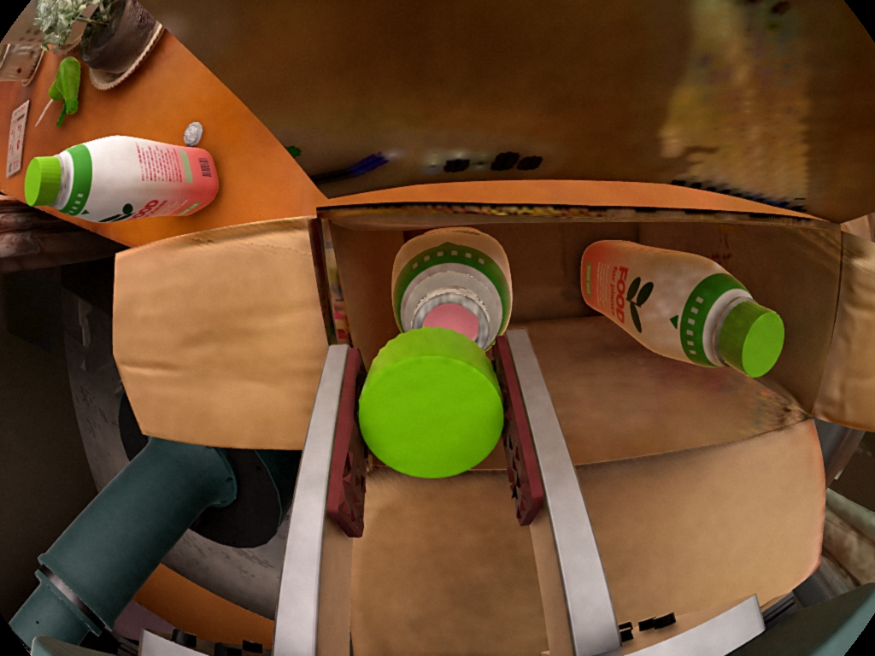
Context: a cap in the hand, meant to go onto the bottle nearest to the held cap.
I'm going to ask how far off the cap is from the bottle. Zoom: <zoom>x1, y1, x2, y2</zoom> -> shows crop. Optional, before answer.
<zoom>300, 250, 520, 470</zoom>
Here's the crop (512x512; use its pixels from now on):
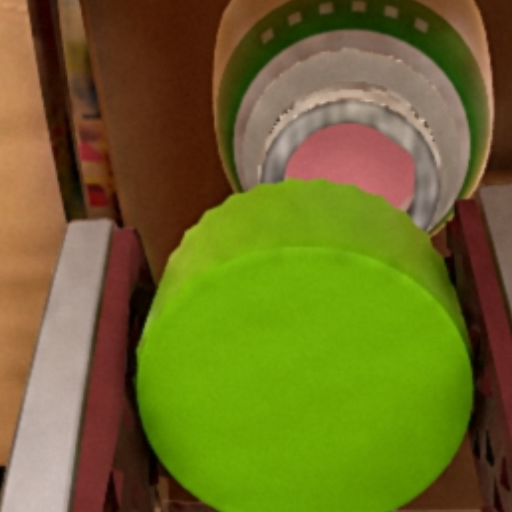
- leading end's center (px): [306, 322]
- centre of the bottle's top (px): [349, 188]
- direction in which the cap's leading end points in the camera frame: [-0.01, -0.29, 0.96]
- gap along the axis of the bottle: 33.0 mm
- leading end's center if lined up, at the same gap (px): [344, 286]
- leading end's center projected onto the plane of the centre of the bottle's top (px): [321, 216]
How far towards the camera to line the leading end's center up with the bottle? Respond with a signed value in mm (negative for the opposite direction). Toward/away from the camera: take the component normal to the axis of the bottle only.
4.5
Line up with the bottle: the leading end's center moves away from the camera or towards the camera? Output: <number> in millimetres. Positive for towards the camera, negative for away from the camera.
4.5
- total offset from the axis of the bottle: 5.8 mm
